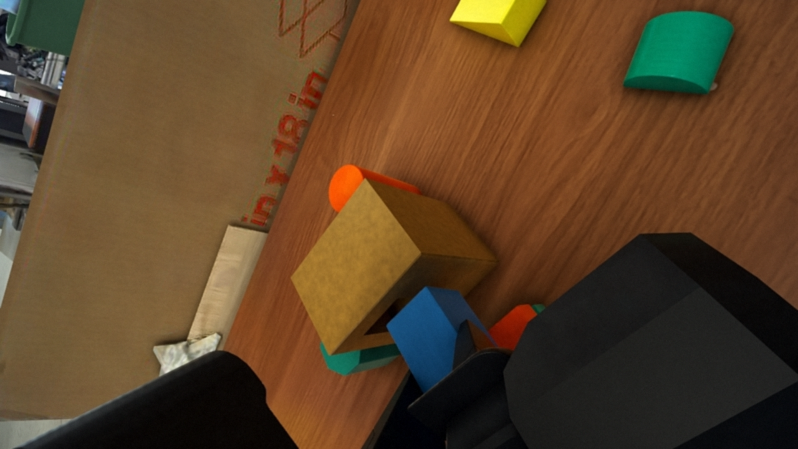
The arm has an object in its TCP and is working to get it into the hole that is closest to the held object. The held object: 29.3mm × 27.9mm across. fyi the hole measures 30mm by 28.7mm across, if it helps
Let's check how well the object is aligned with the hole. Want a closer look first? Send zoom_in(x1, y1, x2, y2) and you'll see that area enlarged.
zoom_in(310, 200, 490, 380)
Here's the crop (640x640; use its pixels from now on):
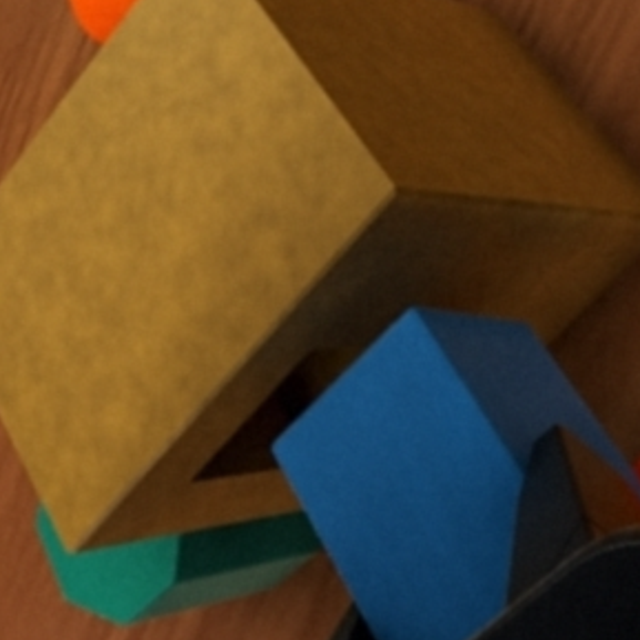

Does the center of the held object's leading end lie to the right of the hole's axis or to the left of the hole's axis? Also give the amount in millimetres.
right, 12.3 mm

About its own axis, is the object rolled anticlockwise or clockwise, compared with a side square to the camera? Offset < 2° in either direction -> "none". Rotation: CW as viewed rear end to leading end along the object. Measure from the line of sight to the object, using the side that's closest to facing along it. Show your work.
Across its leading end, its midline runs from [334, 445] to [472, 312]
Square to the camera, that would run from [313, 438] to [489, 323]
So it's rolled about 27° anticlockwise
=> anticlockwise

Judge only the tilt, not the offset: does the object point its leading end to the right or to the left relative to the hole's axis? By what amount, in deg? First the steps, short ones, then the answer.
Leading end at [401, 380]
20 mm back along its center line: [482, 508]
If it were straight, that would be at [488, 507]
The difference has a component of 5.6 px to the left
At about 7.97 px/mm, that's 5.6 / 7.97 = 0.7 mm
Its rear end leans asin(0.7 / 20) = 2° that way, so its leading end points to the right
=> right, 2°

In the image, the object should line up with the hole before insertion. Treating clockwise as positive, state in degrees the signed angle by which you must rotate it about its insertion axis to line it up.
-3°

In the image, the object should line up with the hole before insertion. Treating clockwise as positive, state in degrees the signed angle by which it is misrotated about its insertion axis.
+3°

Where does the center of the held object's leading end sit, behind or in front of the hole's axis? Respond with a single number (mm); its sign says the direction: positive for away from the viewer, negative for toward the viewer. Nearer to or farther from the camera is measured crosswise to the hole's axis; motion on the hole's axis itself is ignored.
-14.6

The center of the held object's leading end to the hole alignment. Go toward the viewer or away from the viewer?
away

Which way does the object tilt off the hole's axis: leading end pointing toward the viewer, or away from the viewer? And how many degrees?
away, 3°

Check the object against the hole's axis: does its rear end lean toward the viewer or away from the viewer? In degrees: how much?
toward, 3°

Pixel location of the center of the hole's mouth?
[315, 411]

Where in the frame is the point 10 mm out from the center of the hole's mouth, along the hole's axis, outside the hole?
[351, 468]

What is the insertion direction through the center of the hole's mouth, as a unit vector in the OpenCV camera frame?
[-0.52, -0.69, 0.51]

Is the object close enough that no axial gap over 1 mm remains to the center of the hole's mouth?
no

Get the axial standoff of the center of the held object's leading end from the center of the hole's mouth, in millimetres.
8.6 mm

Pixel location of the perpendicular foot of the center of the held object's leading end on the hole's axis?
[346, 460]

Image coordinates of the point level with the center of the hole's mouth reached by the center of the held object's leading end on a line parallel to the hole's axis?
[367, 330]
